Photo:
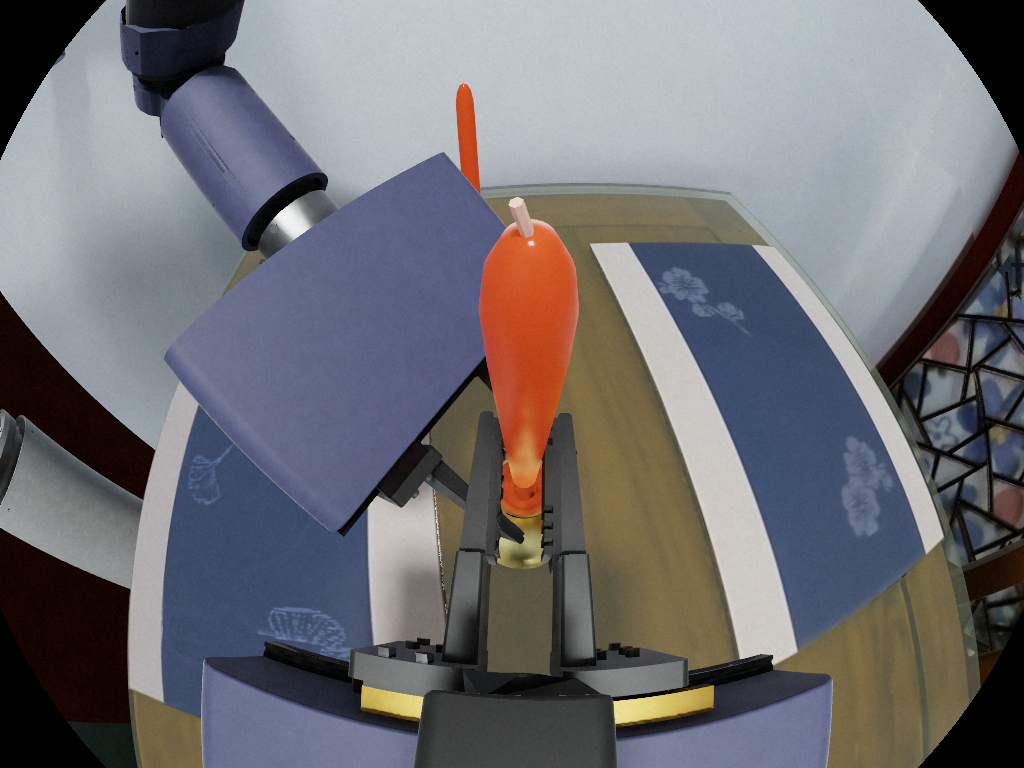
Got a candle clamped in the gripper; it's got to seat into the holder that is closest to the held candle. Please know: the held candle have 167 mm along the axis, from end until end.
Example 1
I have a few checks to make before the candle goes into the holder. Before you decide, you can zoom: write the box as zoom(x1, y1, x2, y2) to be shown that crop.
zoom(460, 400, 590, 530)
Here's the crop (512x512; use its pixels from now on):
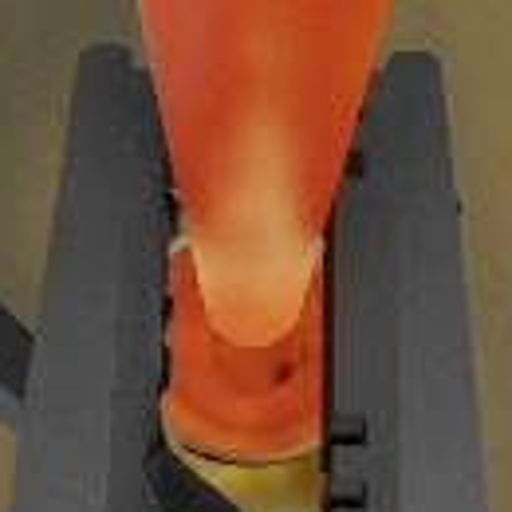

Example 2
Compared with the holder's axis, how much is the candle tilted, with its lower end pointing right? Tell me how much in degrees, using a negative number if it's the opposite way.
0

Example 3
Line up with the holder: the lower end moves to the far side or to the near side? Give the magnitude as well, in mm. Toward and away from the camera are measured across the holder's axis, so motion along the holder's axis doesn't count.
0 mm

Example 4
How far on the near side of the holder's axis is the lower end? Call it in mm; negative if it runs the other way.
0

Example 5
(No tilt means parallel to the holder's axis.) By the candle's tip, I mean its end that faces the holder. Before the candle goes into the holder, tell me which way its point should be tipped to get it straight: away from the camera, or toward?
Toward

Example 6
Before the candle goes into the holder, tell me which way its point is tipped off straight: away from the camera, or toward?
Away

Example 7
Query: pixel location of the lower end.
(253,300)

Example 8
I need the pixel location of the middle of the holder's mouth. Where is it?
(253,336)

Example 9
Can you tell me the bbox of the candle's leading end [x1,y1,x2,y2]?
[205, 254, 300, 347]

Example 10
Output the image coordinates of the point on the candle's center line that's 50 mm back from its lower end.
(254,241)

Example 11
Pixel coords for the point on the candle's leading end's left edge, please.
(205,298)

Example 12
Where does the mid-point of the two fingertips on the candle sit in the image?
(258,112)

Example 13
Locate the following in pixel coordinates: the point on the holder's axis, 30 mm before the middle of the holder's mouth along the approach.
(258,242)

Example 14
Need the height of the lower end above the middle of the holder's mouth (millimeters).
14 mm

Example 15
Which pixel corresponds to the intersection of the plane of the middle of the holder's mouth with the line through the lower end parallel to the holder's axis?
(251,339)
